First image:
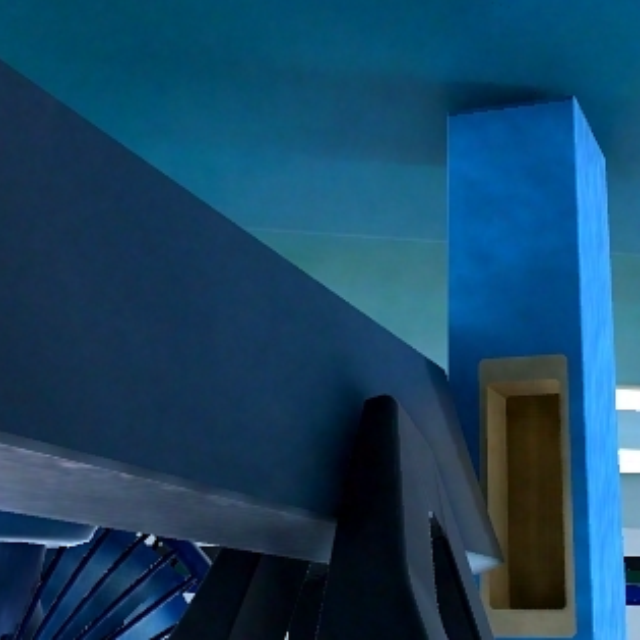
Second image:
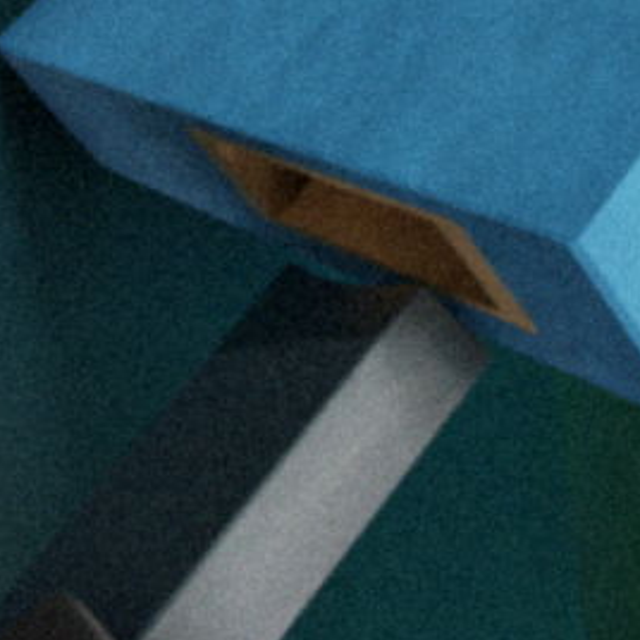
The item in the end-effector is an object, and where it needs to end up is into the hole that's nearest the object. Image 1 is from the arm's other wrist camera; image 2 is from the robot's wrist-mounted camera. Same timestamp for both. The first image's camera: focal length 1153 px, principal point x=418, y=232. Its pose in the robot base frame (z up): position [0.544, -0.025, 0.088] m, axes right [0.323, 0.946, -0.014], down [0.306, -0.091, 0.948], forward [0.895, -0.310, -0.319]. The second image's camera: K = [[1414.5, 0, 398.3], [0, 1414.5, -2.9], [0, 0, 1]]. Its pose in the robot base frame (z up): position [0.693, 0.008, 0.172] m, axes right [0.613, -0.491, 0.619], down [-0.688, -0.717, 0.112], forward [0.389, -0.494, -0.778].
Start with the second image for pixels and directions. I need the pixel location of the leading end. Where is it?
x=383, y=302

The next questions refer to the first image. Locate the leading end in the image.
x=446, y=472

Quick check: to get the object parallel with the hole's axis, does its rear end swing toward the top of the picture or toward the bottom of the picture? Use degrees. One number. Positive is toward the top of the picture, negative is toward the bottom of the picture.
-0.7

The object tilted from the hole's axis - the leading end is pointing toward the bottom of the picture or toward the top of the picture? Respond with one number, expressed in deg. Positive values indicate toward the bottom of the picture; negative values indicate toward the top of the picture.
+0.7

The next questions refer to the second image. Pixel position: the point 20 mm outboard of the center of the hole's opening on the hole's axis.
x=201, y=389

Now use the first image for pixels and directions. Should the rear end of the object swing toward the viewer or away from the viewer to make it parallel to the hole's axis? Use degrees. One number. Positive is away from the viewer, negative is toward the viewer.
-0.6

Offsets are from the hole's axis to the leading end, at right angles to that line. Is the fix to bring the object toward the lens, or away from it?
Toward the lens, 13.0 mm.

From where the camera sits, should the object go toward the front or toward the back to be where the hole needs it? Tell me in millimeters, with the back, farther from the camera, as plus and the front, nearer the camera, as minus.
-13.0 mm

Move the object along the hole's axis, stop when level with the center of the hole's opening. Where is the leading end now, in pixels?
x=448, y=473

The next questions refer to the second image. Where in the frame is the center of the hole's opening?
x=344, y=219

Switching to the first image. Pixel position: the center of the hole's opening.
x=525, y=491

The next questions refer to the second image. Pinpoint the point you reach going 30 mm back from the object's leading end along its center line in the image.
x=179, y=555

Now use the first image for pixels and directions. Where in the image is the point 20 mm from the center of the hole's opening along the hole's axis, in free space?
x=491, y=476

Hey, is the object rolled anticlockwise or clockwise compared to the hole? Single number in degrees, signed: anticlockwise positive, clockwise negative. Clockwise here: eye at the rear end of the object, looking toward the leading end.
+17.9

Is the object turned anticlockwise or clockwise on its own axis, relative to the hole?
anticlockwise

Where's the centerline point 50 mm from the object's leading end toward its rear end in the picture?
x=323, y=418

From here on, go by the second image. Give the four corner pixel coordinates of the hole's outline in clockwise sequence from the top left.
x=209, y=139, x=433, y=221, x=502, y=313, x=274, y=217

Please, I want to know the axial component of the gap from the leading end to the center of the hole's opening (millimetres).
1.1 mm

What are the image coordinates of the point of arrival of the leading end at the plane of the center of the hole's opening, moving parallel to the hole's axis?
x=390, y=294
